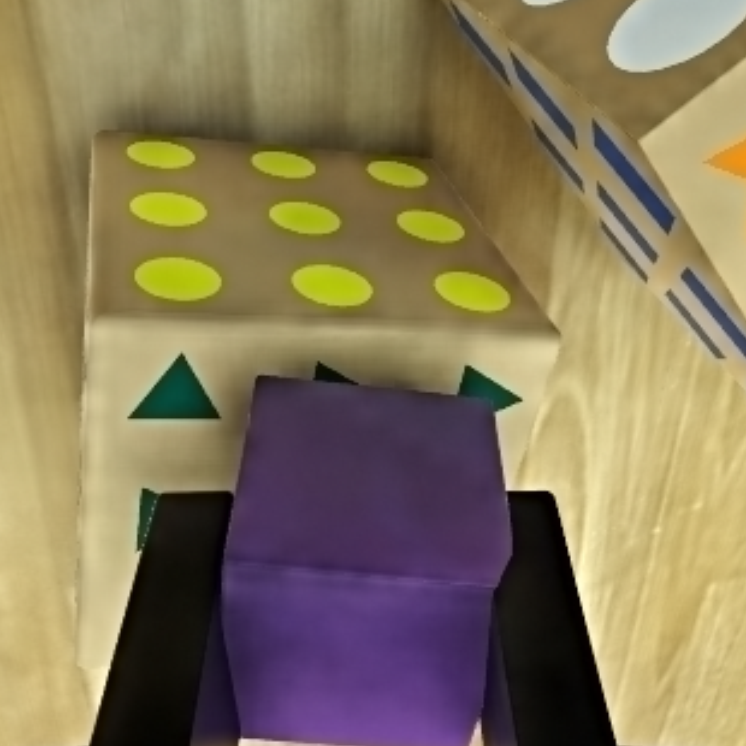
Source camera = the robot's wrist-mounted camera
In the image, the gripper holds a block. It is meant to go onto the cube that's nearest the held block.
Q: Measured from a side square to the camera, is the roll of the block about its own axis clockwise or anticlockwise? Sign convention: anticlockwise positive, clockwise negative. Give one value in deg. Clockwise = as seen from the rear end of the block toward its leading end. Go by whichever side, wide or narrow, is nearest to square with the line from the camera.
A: -6
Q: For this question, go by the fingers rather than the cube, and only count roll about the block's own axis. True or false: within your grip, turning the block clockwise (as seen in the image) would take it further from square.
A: True
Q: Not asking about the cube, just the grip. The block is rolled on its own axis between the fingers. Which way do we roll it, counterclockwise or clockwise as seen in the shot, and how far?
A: Counterclockwise, 8°
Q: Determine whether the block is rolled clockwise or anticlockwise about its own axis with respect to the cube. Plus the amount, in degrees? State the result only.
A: Anticlockwise, 4°
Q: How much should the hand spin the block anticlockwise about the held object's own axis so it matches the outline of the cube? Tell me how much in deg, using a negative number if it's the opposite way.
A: -4
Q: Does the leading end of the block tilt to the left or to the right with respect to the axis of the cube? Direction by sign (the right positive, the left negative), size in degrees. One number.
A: 14
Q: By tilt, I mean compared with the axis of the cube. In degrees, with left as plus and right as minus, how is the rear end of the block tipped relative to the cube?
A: +14°
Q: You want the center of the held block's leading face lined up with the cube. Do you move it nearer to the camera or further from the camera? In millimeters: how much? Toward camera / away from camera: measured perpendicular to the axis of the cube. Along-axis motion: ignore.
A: Further, 9.4 mm
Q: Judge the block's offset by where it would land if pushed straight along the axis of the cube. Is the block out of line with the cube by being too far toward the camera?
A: Yes
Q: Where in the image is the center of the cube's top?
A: (311, 514)
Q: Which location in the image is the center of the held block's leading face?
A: (361, 472)
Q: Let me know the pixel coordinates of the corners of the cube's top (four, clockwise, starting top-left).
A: (92, 323), (569, 337), (463, 646), (75, 677)
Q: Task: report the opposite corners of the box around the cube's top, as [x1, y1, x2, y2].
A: [75, 323, 569, 677]
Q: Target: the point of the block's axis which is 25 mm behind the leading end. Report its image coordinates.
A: (356, 667)
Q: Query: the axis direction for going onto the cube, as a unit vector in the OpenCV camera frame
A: [-0.24, -0.53, 0.82]
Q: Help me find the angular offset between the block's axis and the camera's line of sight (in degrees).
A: 44°
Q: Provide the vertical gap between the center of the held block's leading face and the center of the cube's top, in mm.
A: 5.3 mm
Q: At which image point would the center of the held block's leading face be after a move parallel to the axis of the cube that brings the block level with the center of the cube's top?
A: (351, 442)
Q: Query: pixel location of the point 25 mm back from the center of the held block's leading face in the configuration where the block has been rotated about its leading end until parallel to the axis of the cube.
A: (424, 655)
